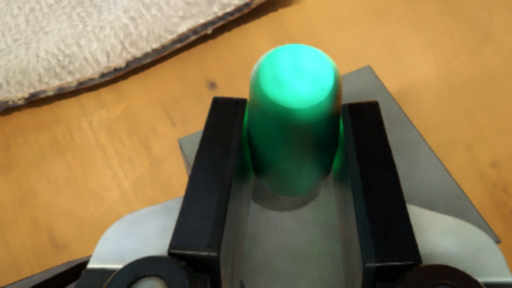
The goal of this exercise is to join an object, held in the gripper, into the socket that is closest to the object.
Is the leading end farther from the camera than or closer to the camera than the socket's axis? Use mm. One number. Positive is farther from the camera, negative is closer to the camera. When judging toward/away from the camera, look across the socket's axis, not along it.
-4.7
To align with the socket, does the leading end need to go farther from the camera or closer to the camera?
Farther
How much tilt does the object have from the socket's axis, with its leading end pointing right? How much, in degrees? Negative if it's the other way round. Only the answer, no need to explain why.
0
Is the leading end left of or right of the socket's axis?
Right
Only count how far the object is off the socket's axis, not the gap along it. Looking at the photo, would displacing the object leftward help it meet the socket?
Yes
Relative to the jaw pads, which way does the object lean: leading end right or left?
Left
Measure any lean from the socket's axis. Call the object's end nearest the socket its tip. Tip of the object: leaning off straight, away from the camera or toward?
Away
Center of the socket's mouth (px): (282, 171)
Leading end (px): (291, 157)
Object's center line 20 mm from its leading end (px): (298, 115)
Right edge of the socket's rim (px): (325, 177)
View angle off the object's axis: 22°
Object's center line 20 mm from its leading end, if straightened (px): (300, 105)
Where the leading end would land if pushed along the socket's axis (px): (286, 189)
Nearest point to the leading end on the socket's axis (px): (286, 137)
